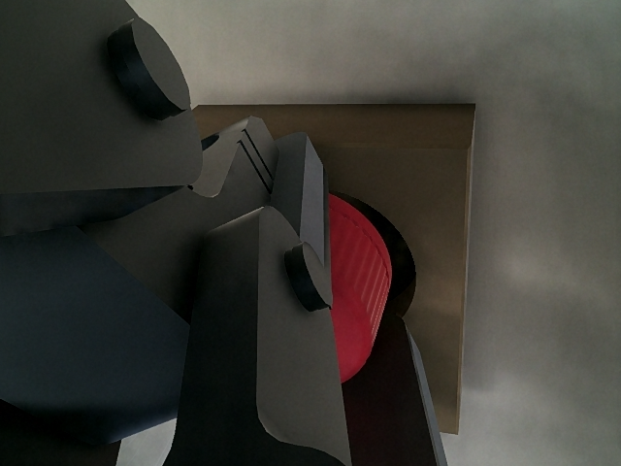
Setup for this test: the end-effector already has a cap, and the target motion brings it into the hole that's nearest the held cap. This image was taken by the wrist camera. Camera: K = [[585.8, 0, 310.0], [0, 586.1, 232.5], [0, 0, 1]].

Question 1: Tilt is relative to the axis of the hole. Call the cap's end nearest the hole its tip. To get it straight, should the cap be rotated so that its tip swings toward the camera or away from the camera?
Away from the camera

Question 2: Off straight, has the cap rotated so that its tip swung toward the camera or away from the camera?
Toward the camera

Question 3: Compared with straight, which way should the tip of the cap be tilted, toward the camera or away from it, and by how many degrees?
Away from the camera, 3°

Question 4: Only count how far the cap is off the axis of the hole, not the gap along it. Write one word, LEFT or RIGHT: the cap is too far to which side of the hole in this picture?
LEFT

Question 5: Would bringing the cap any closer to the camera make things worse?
Yes
